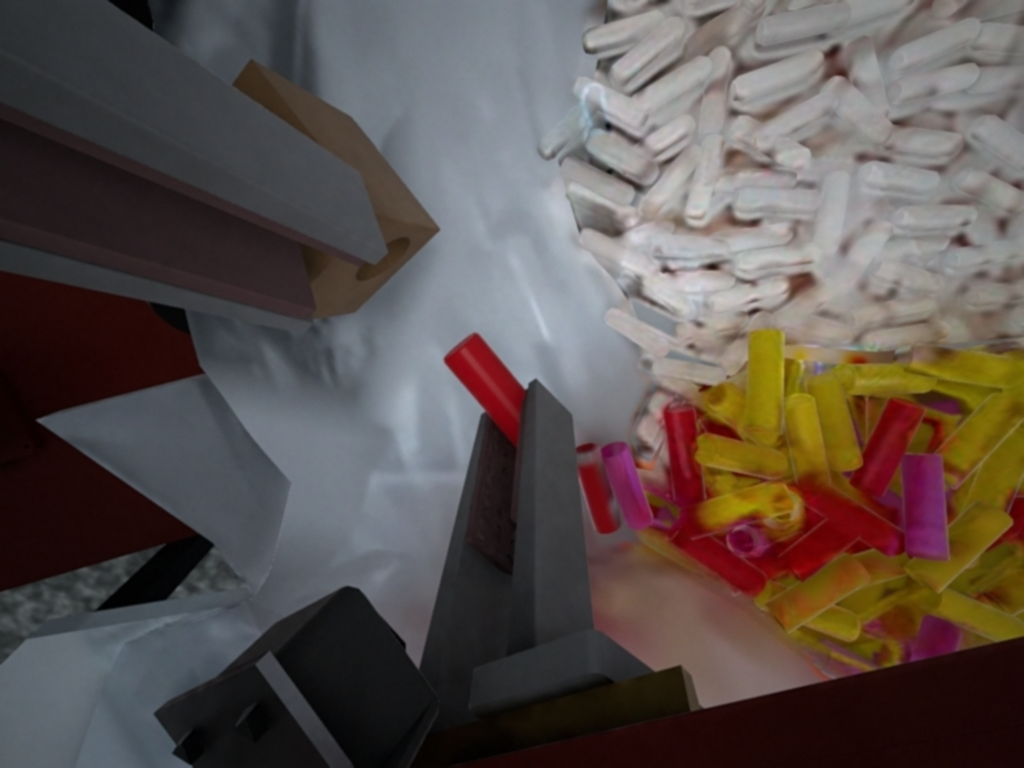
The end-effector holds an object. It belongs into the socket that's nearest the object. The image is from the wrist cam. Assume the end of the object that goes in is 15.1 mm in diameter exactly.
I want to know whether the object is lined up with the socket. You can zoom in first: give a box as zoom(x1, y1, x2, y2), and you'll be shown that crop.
zoom(310, 200, 590, 480)
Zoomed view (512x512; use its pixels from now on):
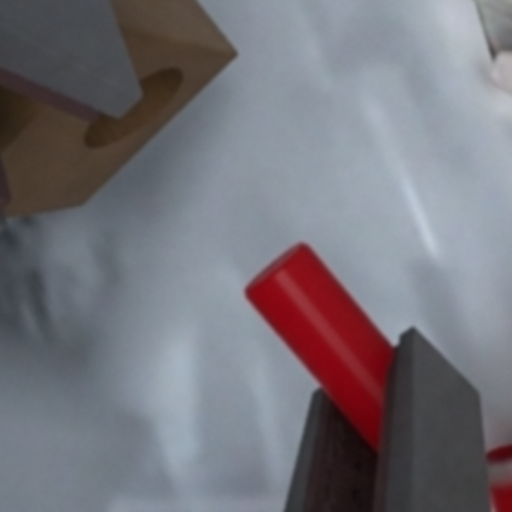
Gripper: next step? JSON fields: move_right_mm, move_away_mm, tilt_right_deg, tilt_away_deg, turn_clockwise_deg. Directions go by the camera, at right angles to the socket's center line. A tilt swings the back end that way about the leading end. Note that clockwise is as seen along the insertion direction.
{"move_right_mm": -1.7, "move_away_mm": -11.5, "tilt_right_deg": -1, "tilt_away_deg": -11, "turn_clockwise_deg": 0}
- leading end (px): [273, 266]
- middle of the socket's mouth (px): [134, 109]
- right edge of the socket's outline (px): [182, 71]
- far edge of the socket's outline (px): [146, 123]
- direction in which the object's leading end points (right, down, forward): [-0.62, -0.75, -0.24]
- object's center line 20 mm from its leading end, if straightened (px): [342, 352]
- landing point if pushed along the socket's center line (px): [155, 119]
